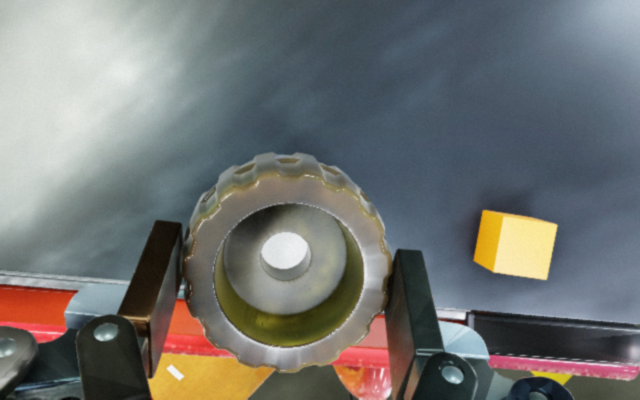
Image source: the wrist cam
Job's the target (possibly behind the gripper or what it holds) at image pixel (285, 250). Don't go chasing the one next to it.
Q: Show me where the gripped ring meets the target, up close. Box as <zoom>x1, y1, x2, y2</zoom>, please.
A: <zoom>110, 90, 420, 400</zoom>
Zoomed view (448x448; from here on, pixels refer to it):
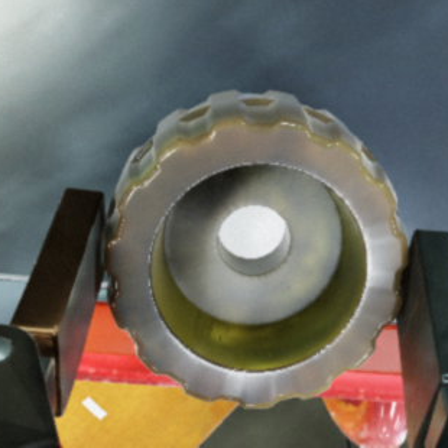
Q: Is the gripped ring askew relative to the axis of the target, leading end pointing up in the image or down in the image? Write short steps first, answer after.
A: Leading end at [251, 224]
30 mm back along its center line: [259, 267]
If it were straight, that would be at [259, 255]
The difference has a component of 12.0 px down in the image
At about 5.16 px/mm, that's 12.0 / 5.16 = 2.3 mm
Its back end leans asin(2.3 / 30) = 4° that way, so its leading end points up in the image
Answer: up
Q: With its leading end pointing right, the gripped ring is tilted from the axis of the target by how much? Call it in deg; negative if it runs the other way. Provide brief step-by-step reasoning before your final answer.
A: Leading end at [251, 224]
30 mm back along its center line: [259, 267]
If it were straight, that would be at [259, 255]
The difference has a component of 0.5 px left
At about 5.27 px/mm, that's 0.5 / 5.27 = 0.1 mm
Its back end leans asin(0.1 / 30) = 0° that way
Answer: 0
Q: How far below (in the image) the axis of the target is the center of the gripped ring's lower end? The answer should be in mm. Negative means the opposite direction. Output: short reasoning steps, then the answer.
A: Leading end at [251, 224], target at [253, 232]
Gap along the axis ≈ 3.2 mm
Pushed straight on, it lands at [250, 222]
Its miss has a component of 10.2 px up in the image
Scale that way ≈ 4.29 px/mm
Offset = 10.2 / 4.29 = 2.4 mm
Answer: -2.4
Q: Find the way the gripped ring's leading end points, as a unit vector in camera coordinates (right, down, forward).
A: [-0.11, -0.19, 0.97]
